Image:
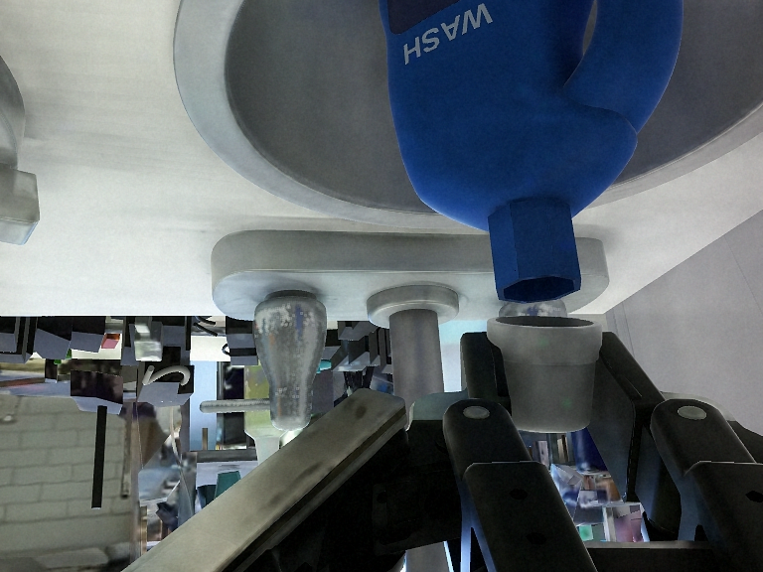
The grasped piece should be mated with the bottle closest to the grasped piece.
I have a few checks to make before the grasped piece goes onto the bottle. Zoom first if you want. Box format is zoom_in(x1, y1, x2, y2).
zoom_in(410, 240, 660, 490)
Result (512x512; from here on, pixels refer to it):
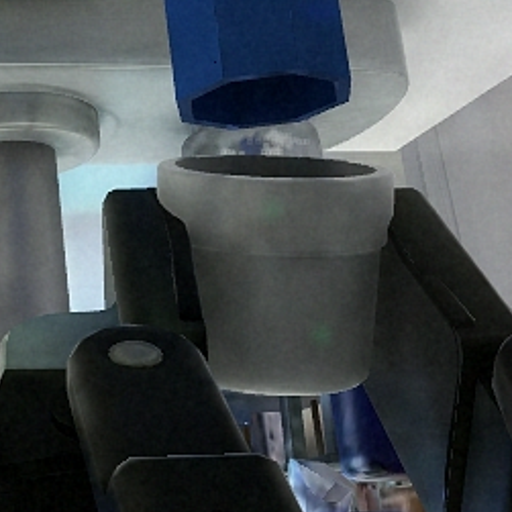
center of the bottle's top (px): [264, 102]
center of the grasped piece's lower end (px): [273, 166]
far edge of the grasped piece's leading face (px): [279, 154]
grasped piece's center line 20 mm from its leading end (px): [269, 346]
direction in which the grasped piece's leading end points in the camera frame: [0.01, -1.00, -0.06]
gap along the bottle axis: 7.5 mm
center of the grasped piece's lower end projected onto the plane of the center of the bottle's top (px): [264, 101]
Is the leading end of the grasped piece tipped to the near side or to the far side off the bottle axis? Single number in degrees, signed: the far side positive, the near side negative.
-22
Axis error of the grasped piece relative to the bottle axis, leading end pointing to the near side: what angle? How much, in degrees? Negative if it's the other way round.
22
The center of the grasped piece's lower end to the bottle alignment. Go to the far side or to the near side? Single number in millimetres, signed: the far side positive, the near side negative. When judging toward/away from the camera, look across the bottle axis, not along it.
0.1
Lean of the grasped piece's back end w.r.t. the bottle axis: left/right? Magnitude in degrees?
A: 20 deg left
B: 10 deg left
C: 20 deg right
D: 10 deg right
B
